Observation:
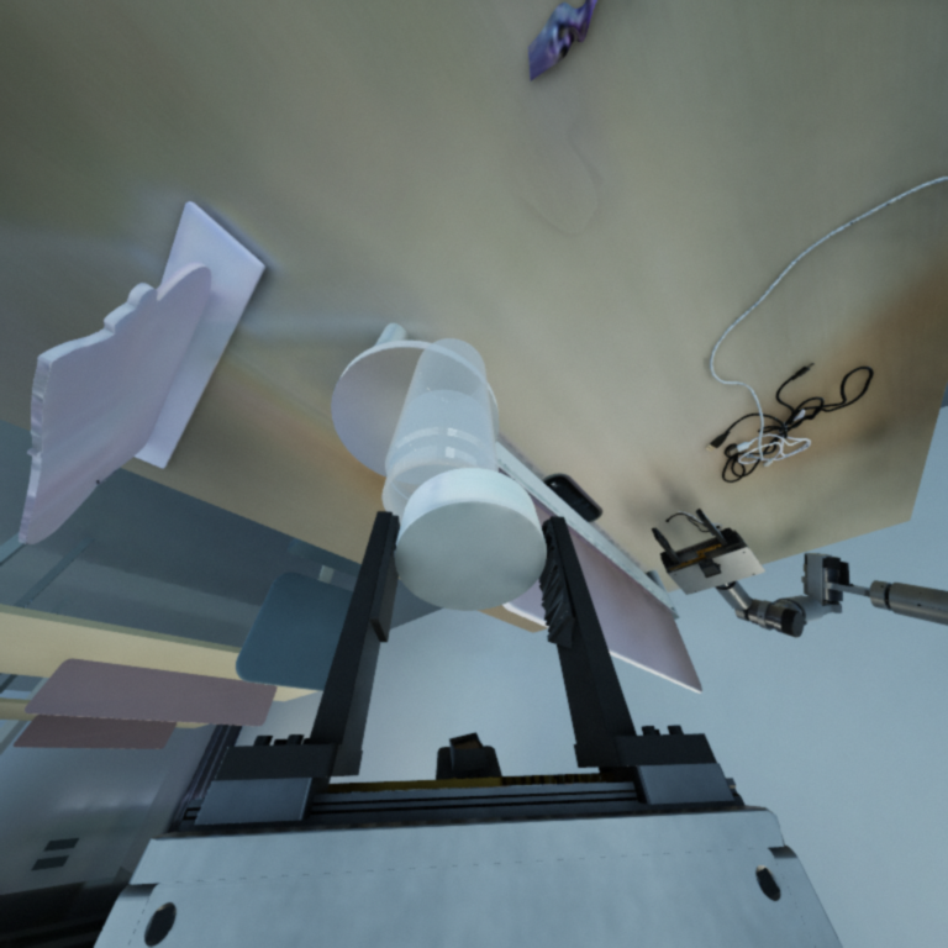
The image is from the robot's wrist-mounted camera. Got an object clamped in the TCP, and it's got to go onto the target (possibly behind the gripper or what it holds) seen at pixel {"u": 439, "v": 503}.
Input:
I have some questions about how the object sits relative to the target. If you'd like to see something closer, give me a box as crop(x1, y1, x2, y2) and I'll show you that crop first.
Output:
crop(330, 340, 680, 690)
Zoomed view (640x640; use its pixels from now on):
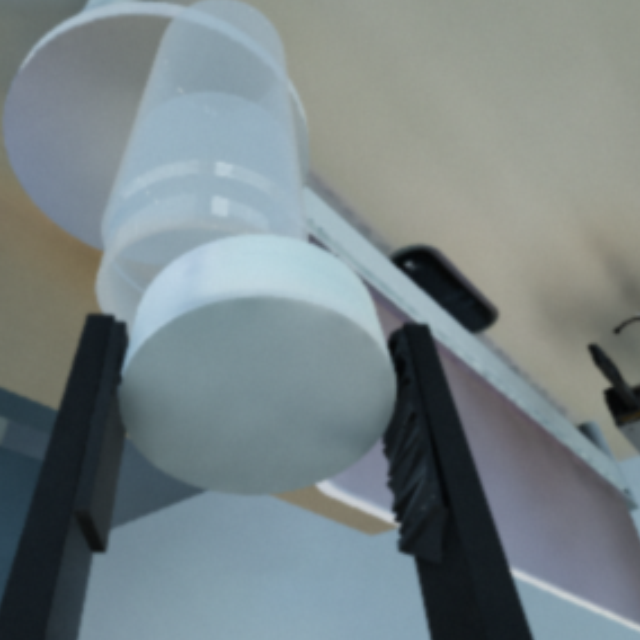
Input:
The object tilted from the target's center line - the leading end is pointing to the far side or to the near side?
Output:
far side
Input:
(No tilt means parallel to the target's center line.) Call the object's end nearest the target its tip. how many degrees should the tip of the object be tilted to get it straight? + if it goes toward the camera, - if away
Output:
+14.7°
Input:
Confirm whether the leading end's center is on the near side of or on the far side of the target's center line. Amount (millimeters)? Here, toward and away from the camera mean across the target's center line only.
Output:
near side, 4.1 mm
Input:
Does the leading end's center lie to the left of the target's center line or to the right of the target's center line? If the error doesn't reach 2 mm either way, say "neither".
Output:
right
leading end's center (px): (256, 338)
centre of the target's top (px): (201, 300)
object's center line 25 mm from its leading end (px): (259, 404)
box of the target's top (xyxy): [96, 225, 302, 357]
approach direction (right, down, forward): [-0.02, -0.71, 0.71]
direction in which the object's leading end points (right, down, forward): [-0.04, -0.50, 0.86]
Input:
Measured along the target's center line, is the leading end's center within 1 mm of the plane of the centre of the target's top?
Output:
no
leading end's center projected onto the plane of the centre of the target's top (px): (255, 293)
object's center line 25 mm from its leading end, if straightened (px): (258, 420)
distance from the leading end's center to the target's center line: 17.4 mm
